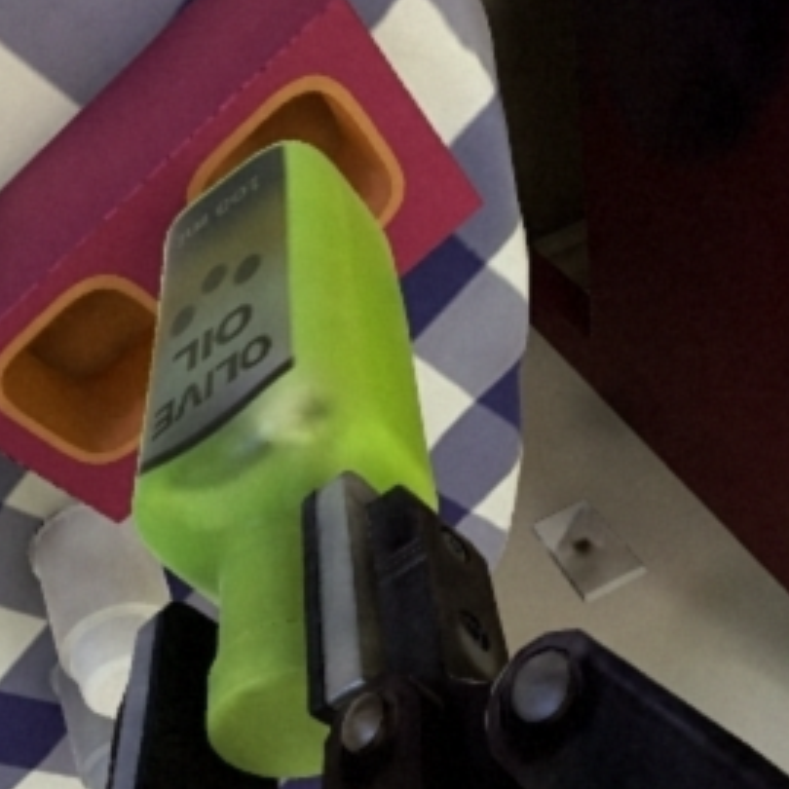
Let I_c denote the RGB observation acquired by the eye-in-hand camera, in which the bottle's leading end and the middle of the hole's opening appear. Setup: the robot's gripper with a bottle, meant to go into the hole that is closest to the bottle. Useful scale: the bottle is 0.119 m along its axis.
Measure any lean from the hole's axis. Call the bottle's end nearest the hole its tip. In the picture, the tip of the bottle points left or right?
right
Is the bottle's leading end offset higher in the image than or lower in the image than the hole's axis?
Higher
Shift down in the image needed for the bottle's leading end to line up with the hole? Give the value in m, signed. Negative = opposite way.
0.0049
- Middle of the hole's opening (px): (300, 194)
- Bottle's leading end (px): (280, 247)
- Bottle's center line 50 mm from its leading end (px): (294, 389)
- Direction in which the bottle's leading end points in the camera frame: [-0.12, -0.68, 0.72]
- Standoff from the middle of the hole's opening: 0.0320 m
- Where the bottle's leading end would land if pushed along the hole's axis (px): (238, 185)
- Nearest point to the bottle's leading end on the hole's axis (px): (347, 255)
